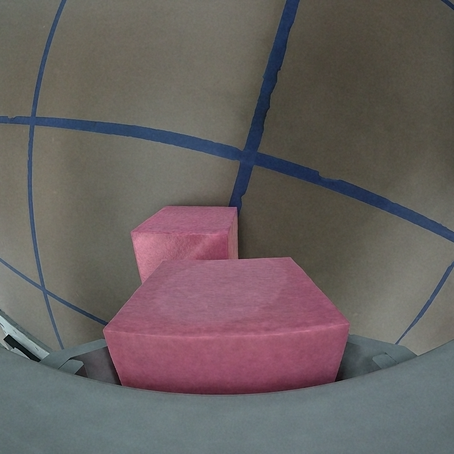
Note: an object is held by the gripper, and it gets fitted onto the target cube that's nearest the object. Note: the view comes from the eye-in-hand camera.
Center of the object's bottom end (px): [227, 316]
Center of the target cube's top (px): [180, 278]
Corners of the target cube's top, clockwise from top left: [129, 231], [228, 234], [230, 318], [147, 308]
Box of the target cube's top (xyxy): [129, 231, 230, 318]
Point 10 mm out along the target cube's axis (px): [175, 287]
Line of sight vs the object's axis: 30.5 degrees
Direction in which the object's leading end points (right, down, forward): [0.00, -0.15, 0.99]
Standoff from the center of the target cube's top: 29.2 mm
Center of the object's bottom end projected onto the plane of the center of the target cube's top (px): [234, 283]
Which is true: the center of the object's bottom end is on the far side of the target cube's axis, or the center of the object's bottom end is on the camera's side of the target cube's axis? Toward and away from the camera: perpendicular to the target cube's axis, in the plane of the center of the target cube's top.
Camera's side
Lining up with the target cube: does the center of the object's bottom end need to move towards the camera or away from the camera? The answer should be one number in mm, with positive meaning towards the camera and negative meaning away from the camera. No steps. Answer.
-11.1
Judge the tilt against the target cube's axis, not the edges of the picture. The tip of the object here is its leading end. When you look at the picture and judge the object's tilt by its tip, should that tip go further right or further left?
The tip should go further right.
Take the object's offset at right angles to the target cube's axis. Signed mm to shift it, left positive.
31.0 mm
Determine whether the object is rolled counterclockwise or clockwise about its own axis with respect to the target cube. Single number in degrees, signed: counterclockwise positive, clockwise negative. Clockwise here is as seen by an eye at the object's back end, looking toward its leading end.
0.8
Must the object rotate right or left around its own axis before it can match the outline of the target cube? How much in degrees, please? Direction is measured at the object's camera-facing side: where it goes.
0.8 degrees right
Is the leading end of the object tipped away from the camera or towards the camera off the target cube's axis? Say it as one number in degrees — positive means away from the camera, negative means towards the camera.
14.2
